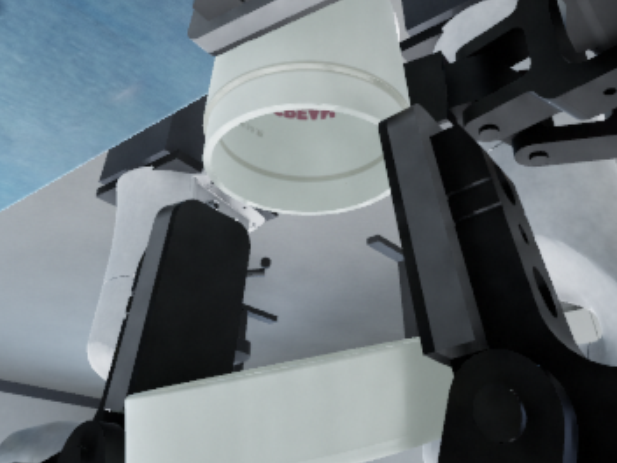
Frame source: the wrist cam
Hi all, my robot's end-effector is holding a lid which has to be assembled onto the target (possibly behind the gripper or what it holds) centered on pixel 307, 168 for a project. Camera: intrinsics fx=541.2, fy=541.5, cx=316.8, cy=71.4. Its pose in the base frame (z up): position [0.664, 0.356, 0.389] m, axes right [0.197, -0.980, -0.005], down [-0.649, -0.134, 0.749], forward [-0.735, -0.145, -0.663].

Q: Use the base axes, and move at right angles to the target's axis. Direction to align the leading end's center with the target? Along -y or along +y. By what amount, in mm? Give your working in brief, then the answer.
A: Move right ≈ 0.0 mm, along [0.17, -0.98, 0.00]
Move to the far side ≈ 8.1 mm, along [-0.98, -0.17, 0.00]
y: 0.0 × -0.98 + 8.1 × -0.17 = -1.4 mm
=> 1.4 mm -y

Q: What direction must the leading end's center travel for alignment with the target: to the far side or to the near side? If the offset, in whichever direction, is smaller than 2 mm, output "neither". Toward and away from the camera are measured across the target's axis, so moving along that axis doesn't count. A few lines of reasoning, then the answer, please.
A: Leading end at [304, 360], target at [307, 168]
Gap along the axis ≈ 39.8 mm
Pushed straight on, it lands at [308, 147]
Its miss has a component of 20.7 px to the near side
Scale that way ≈ 2.57 px/mm
Offset = 20.7 / 2.57 = 8.1 mm
=> far side

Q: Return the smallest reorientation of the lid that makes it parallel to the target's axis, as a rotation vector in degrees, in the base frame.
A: [-13, 12, 0]

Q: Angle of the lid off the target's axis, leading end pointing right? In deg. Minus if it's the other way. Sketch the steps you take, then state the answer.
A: Leading end at [304, 360]
10 mm back along its center line: [314, 435]
If it were straight, that would be at [302, 436]
The difference has a component of 12.3 px right
At about 6.79 px/mm, that's 12.3 / 6.79 = 1.8 mm
Its tail end leans asin(1.8 / 10) = 10° that way, so its leading end points left
=> -10

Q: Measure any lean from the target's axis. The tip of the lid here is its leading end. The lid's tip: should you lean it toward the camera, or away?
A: away

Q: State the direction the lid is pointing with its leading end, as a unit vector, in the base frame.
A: [0.21, 0.22, -0.95]

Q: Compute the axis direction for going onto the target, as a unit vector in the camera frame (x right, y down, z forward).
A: [0.00, -0.75, 0.66]

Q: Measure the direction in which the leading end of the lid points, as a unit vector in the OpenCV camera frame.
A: [-0.17, -0.88, 0.45]

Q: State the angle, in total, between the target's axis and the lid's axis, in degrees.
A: 18
